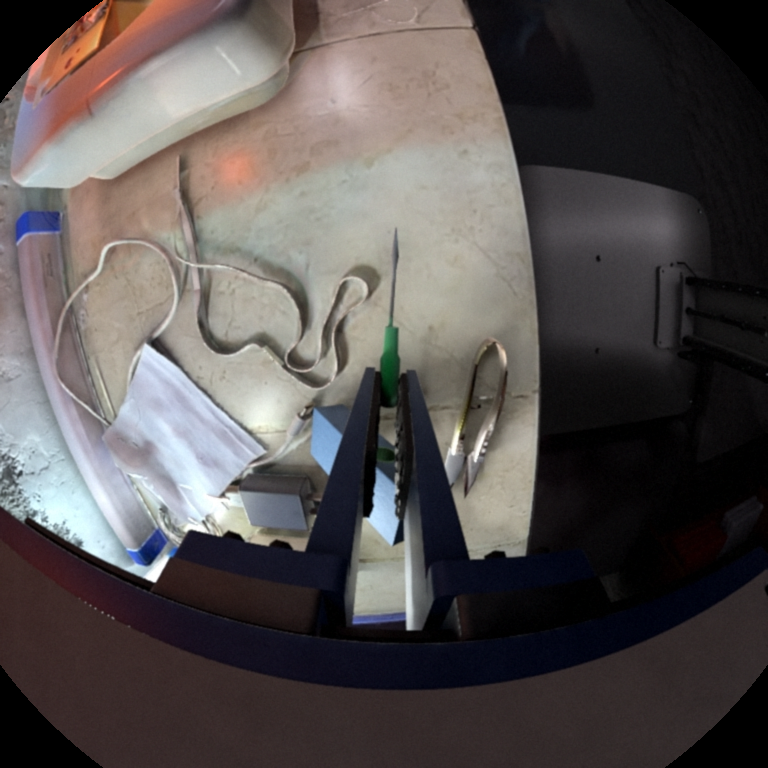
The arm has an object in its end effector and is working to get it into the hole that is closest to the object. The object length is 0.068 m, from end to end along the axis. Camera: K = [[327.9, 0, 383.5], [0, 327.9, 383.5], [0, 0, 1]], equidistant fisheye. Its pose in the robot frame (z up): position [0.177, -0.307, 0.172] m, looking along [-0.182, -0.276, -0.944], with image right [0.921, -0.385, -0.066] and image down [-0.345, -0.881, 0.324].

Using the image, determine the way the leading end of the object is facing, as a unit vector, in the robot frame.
[-0.42, -0.91, 0.02]
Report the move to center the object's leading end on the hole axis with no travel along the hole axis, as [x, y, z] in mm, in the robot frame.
[1.9, -1.2, -5.8]
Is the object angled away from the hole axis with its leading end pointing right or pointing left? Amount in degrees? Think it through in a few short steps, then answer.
Leading end at (388, 405)
50 mm back along its center line: (394, 276)
If it were straight, that would be at (410, 277)
The difference has a component of 16.0 px left
At about 2.78 px/mm, that's 16.0 / 2.78 = 5.8 mm
Its rear end leans asin(5.8 / 50) = 7° that way, so its leading end points right
Answer: 7° right
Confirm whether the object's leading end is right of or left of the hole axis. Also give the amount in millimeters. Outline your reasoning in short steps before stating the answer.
Leading end at (388, 405), hole at (384, 454)
Gap along the axis ≈ 26.0 mm
Pushed straight in, it lands at (378, 460)
Its miss has a component of 4.8 px left
Scale that way ≈ 2.29 px/mm
Offset = 4.8 / 2.29 = 2.1 mm
Answer: 2.1 mm left
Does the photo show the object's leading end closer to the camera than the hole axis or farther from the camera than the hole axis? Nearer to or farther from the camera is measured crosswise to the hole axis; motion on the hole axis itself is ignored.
closer
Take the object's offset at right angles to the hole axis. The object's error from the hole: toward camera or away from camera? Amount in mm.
Toward camera, 5.8 mm.
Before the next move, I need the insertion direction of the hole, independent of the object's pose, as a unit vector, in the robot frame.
[-0.52, -0.85, 0.00]
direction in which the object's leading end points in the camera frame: [-0.04, 0.95, 0.31]
